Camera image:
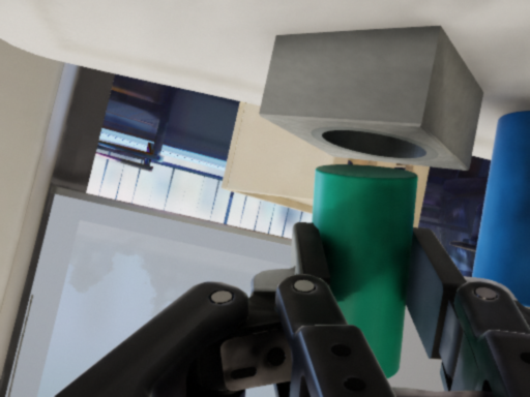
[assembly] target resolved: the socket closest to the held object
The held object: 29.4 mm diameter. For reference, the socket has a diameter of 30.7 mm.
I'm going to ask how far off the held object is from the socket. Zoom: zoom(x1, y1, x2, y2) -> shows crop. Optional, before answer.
zoom(200, 30, 510, 340)
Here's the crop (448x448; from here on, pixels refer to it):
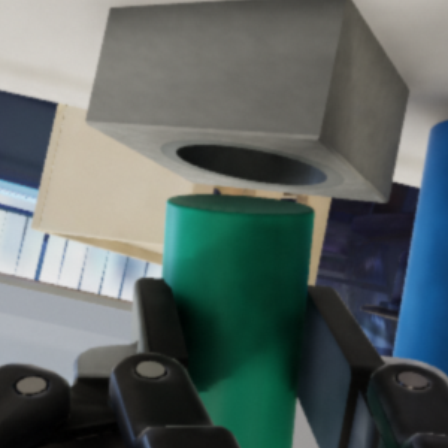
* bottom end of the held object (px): (239, 203)
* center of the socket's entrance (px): (250, 166)
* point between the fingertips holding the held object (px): (227, 318)
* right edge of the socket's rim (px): (326, 180)
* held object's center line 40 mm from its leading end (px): (224, 392)
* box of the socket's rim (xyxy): [176, 144, 326, 185]
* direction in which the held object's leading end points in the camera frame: [0.05, -0.98, -0.18]
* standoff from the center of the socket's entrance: 8.3 mm
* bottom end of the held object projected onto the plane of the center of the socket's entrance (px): (247, 163)
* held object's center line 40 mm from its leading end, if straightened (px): (199, 400)
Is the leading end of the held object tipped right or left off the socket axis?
left
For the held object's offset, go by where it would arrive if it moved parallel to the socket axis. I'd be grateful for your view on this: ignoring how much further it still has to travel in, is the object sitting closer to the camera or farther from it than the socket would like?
closer
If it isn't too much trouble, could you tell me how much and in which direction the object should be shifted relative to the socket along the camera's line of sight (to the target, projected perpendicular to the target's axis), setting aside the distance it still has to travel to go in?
2.2 mm away from the camera
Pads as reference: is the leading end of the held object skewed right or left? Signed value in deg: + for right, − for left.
0
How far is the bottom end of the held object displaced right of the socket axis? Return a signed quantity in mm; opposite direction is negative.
-0.6
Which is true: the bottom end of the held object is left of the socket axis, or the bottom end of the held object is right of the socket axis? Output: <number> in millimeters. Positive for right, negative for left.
-0.6
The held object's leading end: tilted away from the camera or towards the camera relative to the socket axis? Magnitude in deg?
towards, 16 deg
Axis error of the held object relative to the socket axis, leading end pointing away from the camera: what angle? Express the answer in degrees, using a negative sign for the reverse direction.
-16
